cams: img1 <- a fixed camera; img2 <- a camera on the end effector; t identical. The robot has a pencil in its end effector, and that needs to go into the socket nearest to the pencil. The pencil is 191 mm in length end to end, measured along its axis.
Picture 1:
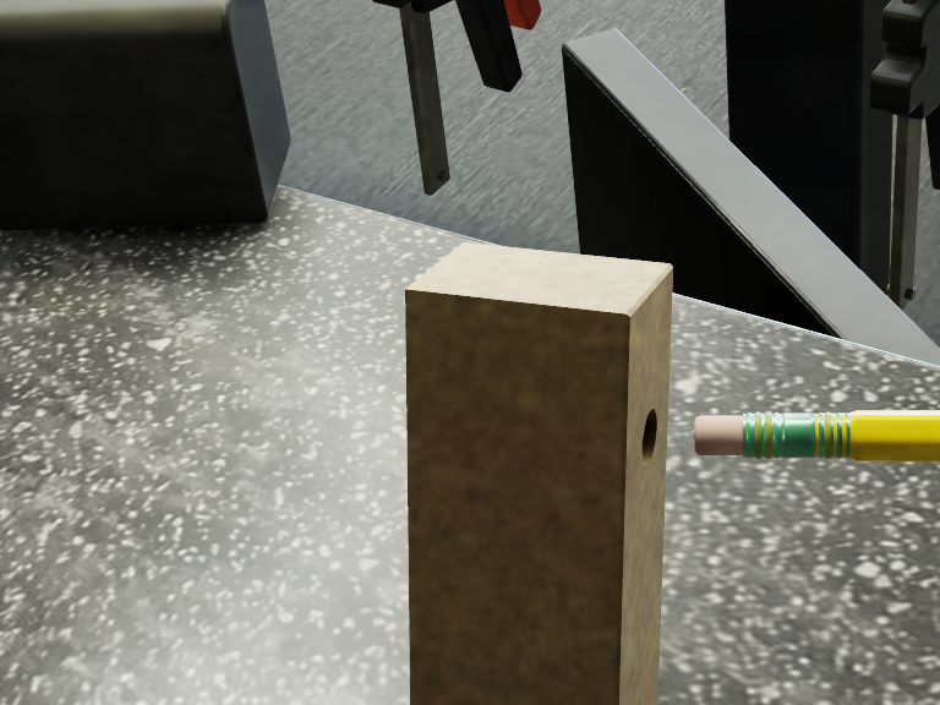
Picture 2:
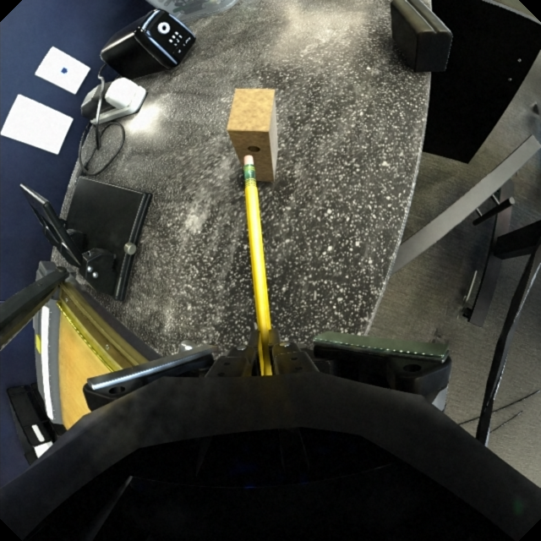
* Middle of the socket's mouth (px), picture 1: [649, 437]
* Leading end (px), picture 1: [694, 435]
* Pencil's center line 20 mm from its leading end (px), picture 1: [824, 435]
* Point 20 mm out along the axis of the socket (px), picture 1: [773, 453]
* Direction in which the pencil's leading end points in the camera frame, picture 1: [-0.99, 0.01, 0.14]
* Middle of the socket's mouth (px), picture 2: [253, 149]
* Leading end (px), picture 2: [248, 157]
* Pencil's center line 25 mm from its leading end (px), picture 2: [251, 189]
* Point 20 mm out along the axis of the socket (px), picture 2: [250, 174]
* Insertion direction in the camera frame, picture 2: [0.11, -0.99, 0.01]
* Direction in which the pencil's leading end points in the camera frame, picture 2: [-0.10, -0.99, 0.07]
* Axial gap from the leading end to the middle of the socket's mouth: 8 mm
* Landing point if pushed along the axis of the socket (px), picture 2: [249, 147]
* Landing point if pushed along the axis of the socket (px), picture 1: [645, 429]

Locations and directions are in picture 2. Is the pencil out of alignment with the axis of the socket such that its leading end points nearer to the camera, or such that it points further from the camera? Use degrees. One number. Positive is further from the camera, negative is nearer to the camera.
+5

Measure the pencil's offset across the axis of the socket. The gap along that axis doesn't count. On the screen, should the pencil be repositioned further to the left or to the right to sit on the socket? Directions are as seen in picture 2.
It should be repositioned further to the right.

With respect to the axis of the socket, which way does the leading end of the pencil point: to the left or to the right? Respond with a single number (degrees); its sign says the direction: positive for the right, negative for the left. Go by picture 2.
-11

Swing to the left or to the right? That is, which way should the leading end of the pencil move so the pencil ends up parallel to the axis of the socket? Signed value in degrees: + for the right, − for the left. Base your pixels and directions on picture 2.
+11

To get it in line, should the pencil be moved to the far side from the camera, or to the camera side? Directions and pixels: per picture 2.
To the far side from the camera, 2 mm.

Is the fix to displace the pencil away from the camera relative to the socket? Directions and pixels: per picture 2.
Yes
